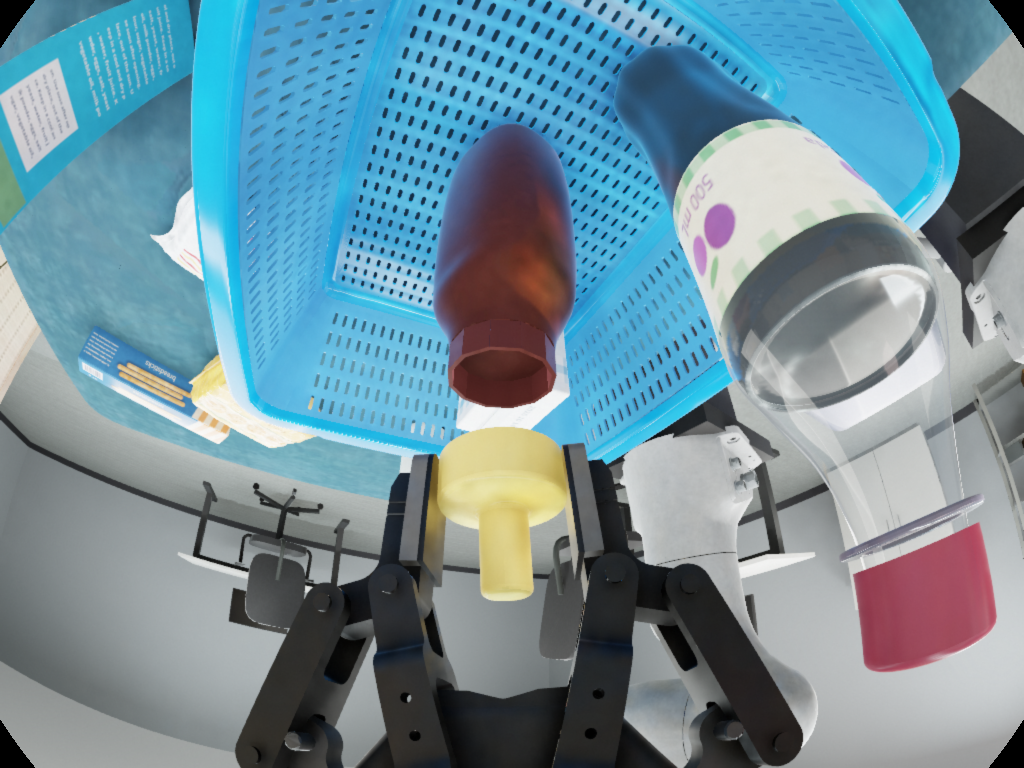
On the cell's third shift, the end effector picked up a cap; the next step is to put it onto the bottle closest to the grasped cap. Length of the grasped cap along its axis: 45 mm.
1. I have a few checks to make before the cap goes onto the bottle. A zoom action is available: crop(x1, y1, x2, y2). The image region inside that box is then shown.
crop(260, 220, 680, 640)
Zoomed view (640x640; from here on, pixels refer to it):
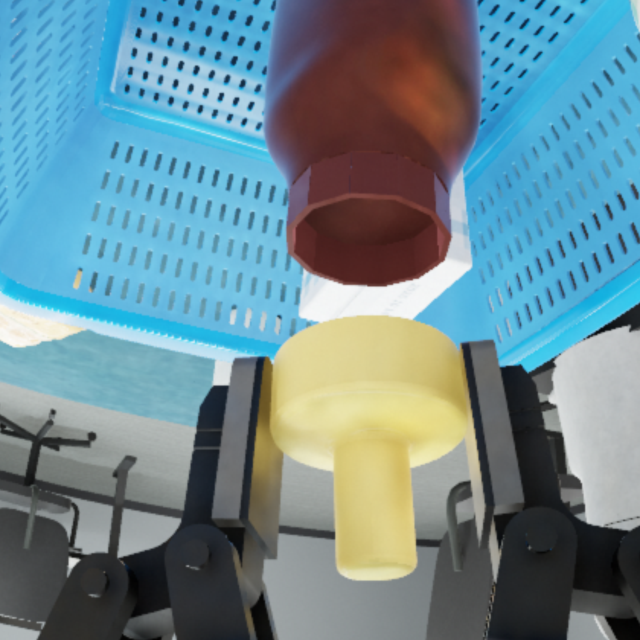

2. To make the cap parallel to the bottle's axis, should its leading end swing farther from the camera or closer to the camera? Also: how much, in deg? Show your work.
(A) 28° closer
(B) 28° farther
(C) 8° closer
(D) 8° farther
Leading end at (367, 369)
30 mm back along its center line: (373, 500)
If it were straight, that would be at (365, 506)
The difference has a component of 4.2 px closer to the camera
At about 0.96 px/mm, that's 4.2 / 0.96 = 4.4 mm
Its back end leans asin(4.4 / 30) = 8° that way, so its leading end points farther from the camera
So: C

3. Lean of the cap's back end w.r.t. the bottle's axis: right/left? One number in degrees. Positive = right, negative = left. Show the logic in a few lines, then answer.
Leading end at (367, 369)
30 mm back along its center line: (373, 500)
If it were straight, that would be at (365, 506)
The difference has a component of 8.1 px right
At about 5.15 px/mm, that's 8.1 / 5.15 = 1.6 mm
Its back end leans asin(1.6 / 30) = 3° that way, so its leading end points left
So: 3

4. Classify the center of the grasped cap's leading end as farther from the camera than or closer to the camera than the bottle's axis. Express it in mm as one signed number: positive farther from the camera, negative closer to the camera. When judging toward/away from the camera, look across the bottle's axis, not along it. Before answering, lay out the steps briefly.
Leading end at (367, 369), bottle at (368, 244)
Gap along the axis ≈ 20.1 mm
Pushed straight on, it lands at (368, 288)
Its miss has a component of 43.8 px farther from the camera
Scale that way ≈ 2.43 px/mm
Offset = 43.8 / 2.43 = 18.0 mm
So: 18.0

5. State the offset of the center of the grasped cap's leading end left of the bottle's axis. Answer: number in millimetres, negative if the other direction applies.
-0.3
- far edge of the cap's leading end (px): (366, 412)
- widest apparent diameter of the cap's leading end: 188 px
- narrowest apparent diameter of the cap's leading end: 98 px
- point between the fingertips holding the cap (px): (368, 395)
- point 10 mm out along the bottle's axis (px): (367, 286)
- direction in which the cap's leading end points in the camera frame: [-0.05, -0.74, 0.67]
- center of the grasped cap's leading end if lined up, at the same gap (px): (366, 332)
